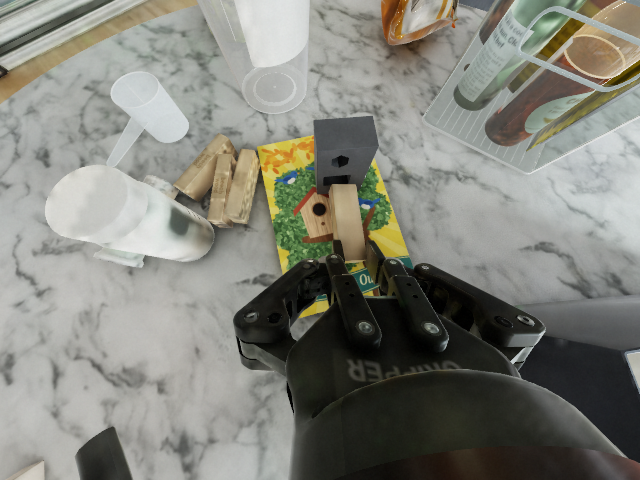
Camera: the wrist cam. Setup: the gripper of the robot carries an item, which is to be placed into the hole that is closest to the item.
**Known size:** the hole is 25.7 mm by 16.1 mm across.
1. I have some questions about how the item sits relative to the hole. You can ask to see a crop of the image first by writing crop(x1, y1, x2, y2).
crop(280, 160, 400, 280)
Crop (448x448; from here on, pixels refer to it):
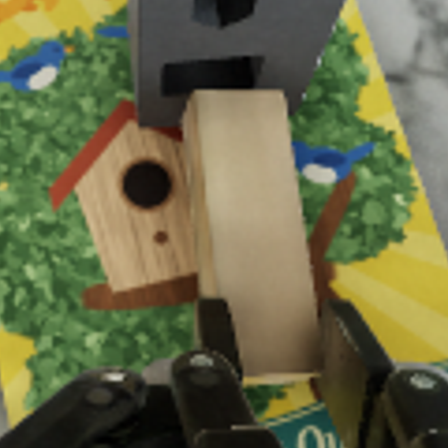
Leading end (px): x=231, y=104
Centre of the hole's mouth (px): x=211, y=76
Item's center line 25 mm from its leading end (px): x=242, y=190
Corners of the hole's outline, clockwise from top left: x=162, y=63, x=265, y=54, x=255, y=88, x=160, y=96
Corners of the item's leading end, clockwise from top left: x=193, y=88, x=284, y=89, x=265, y=118, x=180, y=118
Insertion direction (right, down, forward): [-0.10, -0.97, 0.23]
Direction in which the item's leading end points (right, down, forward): [-0.09, -0.96, 0.26]
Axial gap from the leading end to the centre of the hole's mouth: 4.3 mm
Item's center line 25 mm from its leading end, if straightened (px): x=243, y=191
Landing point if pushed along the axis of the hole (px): x=229, y=89
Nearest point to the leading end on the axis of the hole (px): x=213, y=91
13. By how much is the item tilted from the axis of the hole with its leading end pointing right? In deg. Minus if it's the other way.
0
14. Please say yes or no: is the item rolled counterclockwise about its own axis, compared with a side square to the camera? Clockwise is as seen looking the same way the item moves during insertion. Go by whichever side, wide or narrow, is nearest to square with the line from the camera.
No
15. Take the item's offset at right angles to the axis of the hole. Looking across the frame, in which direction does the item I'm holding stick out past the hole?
To the right.
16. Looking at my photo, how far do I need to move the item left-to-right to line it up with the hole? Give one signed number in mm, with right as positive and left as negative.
-4.2 mm
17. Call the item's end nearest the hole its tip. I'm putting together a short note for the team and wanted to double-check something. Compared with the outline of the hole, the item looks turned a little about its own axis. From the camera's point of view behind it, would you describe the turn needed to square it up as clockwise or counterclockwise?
Counterclockwise
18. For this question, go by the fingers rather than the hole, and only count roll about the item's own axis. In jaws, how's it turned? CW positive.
+9°
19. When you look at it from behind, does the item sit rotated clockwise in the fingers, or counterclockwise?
clockwise
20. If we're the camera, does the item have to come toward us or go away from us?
toward us
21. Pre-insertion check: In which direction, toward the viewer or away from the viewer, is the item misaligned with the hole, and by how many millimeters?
Away from the viewer, 8.4 mm
